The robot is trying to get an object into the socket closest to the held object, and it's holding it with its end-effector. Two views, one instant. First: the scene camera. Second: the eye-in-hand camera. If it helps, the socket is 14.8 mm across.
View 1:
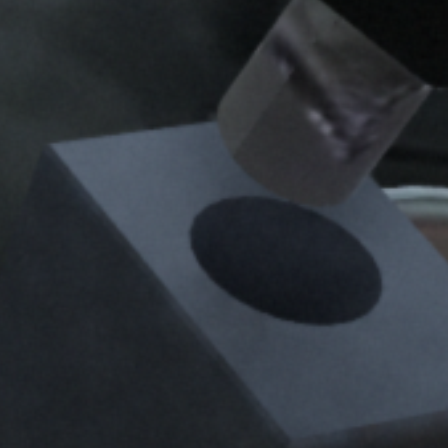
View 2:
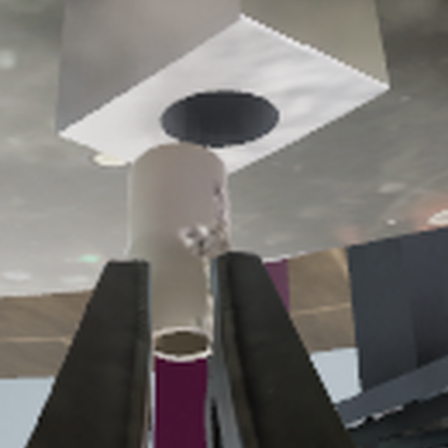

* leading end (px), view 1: (284, 151)
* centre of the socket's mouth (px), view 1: (286, 259)
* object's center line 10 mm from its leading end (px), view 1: (351, 58)
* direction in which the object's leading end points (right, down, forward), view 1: [-0.45, 0.72, 0.53]
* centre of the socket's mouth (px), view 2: (219, 120)
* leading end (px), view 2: (178, 170)
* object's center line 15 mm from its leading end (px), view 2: (180, 269)
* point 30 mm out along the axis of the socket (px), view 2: (228, 351)
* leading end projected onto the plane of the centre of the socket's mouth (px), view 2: (177, 133)
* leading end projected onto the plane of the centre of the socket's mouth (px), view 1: (263, 207)
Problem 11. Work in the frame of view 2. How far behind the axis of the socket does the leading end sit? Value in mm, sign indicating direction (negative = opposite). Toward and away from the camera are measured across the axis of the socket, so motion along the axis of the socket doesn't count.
3
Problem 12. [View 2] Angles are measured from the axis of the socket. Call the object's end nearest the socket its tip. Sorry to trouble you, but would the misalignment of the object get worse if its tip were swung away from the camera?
Yes
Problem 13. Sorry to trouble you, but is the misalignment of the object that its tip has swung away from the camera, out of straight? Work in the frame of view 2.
Yes
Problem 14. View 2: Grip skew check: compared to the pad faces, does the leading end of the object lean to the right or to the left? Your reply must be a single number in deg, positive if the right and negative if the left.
0
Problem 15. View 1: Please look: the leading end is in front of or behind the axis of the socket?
behind
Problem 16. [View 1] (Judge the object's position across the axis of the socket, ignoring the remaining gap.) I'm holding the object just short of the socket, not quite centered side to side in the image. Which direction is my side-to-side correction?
Rightward.
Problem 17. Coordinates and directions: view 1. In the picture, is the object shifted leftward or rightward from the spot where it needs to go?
It's shifted leftward.
